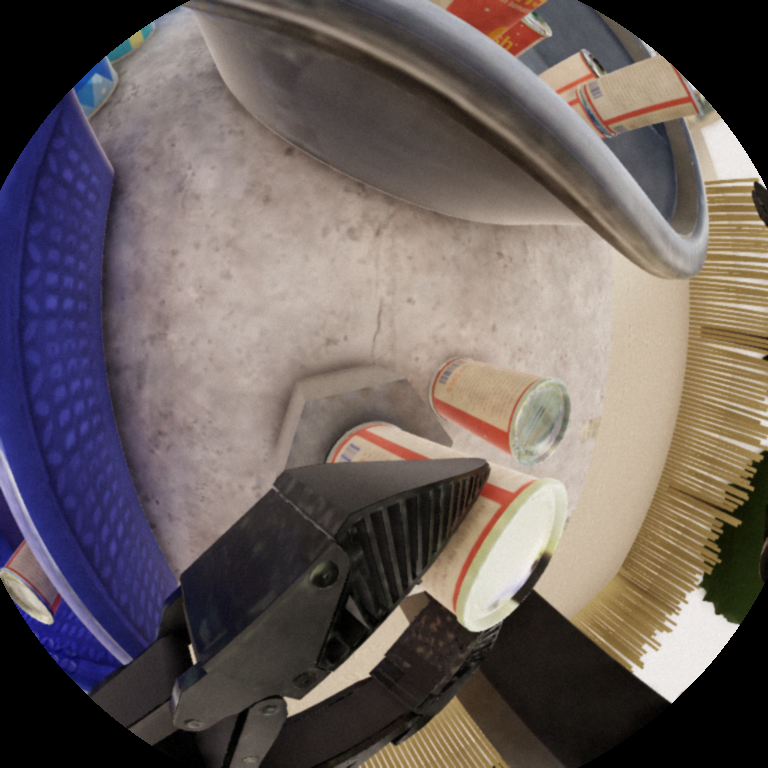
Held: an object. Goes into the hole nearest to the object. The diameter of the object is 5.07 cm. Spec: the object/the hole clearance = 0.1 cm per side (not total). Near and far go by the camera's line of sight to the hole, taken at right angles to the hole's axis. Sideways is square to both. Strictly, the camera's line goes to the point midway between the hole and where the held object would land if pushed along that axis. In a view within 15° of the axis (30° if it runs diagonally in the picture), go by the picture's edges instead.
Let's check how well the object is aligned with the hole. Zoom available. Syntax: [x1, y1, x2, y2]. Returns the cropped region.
[290, 330, 690, 730]
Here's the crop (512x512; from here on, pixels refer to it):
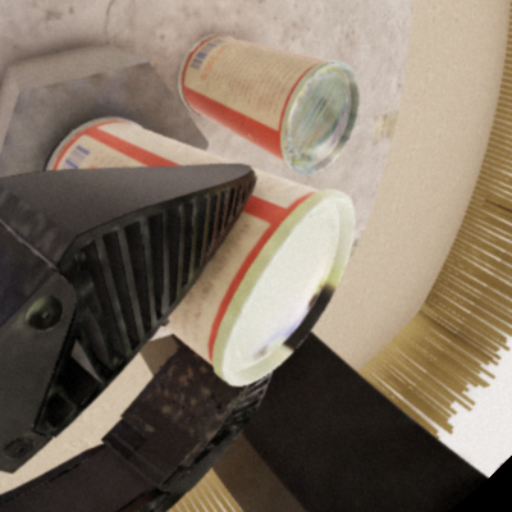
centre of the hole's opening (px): (104, 178)
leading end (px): (104, 180)
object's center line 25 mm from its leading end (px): (141, 205)
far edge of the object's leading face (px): (132, 220)
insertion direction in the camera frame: [-0.35, -0.20, 0.91]
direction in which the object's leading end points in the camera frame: [-0.53, -0.09, 0.84]
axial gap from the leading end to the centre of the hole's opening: 8 mm
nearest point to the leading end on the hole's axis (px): (111, 187)
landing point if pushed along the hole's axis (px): (98, 171)
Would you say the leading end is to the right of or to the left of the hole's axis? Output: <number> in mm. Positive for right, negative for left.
-1
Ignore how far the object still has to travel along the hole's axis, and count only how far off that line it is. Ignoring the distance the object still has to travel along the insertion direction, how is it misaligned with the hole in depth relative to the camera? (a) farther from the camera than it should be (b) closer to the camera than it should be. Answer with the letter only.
b
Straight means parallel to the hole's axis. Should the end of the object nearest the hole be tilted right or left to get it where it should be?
right
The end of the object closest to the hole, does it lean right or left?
It leans left.
